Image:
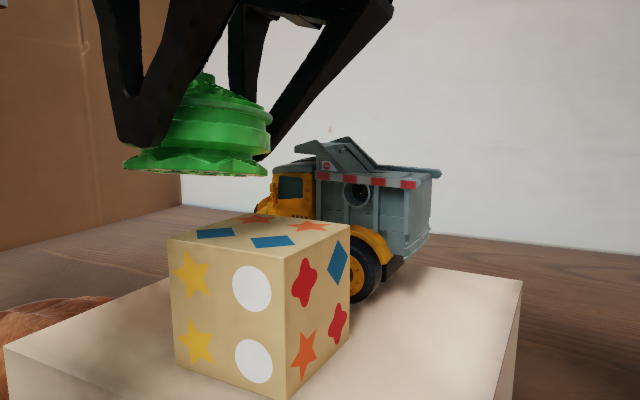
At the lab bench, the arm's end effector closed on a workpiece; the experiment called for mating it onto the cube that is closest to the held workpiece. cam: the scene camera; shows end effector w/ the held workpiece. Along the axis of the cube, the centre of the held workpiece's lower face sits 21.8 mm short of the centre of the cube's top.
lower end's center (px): (197, 173)
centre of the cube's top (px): (263, 229)
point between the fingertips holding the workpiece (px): (198, 154)
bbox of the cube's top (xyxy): [164, 210, 351, 256]
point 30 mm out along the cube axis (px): (261, 148)
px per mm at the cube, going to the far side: 0.7
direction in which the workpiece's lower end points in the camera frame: [-0.04, 1.00, 0.01]
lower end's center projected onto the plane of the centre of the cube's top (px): (200, 233)
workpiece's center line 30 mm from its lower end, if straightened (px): (193, 85)

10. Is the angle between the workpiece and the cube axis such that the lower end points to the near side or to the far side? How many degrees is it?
near side, 9°

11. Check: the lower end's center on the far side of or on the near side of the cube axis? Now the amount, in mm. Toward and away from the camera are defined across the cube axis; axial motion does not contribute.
near side, 2.2 mm

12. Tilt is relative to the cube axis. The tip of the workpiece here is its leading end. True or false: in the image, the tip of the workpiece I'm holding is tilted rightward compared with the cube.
False

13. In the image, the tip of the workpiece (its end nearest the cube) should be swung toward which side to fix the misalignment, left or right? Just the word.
right
